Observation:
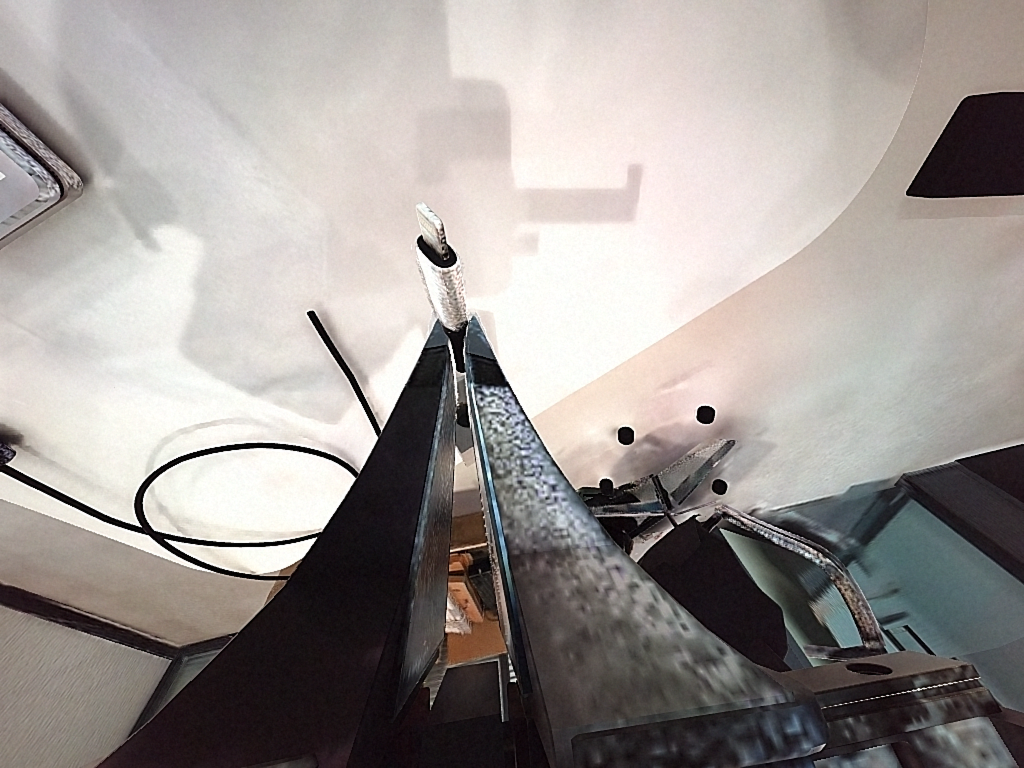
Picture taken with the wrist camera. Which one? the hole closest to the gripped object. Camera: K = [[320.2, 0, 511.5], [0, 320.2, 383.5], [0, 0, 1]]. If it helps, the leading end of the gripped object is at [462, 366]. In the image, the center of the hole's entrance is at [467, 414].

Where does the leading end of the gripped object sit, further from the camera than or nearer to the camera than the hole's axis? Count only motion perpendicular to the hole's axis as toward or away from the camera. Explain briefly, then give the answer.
Leading end at [462, 366], hole at [467, 414]
Gap along the axis ≈ 27.9 mm
Pushed straight in, it lands at [470, 401]
Its miss has a component of 11.4 px further from the camera
Scale that way ≈ 2.46 px/mm
Offset = 11.4 / 2.46 = 4.6 mm
So: Further
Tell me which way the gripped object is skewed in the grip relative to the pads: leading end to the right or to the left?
Right
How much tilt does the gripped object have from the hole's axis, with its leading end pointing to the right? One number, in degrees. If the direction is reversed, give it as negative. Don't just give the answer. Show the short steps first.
Leading end at [462, 366]
50 mm back along its center line: [429, 218]
If it were straight, that would be at [431, 220]
The difference has a component of 1.5 px to the left
At about 6.26 px/mm, that's 1.5 / 6.26 = 0.2 mm
Its tail end leans asin(0.2 / 50) = 0° that way
So: 0
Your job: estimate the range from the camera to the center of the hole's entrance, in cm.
12.2 cm
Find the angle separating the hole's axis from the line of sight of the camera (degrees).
21°
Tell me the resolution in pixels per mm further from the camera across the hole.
2.5
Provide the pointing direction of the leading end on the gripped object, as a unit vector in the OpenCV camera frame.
[-0.03, 0.43, 0.90]
